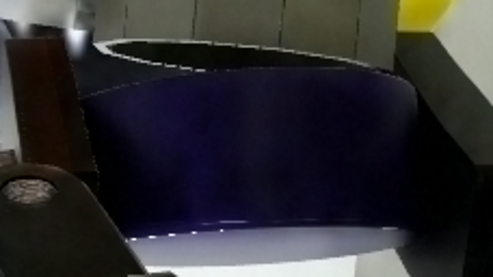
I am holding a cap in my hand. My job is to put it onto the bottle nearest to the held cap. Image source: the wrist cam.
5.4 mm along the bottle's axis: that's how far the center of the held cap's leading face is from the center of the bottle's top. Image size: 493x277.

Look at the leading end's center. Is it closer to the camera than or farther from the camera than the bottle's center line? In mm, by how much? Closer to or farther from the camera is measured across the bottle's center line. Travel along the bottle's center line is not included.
Unclear from this view: somewhere between 11.0 mm closer and 0.0 mm. A closer look or another angle would help.
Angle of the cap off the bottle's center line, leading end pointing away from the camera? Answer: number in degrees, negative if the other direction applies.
8
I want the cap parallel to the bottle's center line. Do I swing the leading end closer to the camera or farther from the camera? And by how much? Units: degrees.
closer, 8°
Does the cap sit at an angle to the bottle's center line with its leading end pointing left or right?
left
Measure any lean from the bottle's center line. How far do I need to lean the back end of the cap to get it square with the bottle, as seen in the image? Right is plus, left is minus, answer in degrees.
-10°
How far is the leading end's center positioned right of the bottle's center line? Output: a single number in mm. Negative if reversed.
-0.3
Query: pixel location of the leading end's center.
(231, 105)
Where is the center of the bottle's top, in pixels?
(239, 62)
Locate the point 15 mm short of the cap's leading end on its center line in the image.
(240, 233)
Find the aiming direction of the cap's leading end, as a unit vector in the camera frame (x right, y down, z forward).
[-0.02, -0.97, 0.24]
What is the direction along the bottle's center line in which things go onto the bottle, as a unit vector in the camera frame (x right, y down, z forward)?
[0.12, -0.99, 0.06]
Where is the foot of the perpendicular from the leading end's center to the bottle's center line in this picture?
(234, 107)
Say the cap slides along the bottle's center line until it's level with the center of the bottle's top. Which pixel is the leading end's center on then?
(236, 59)
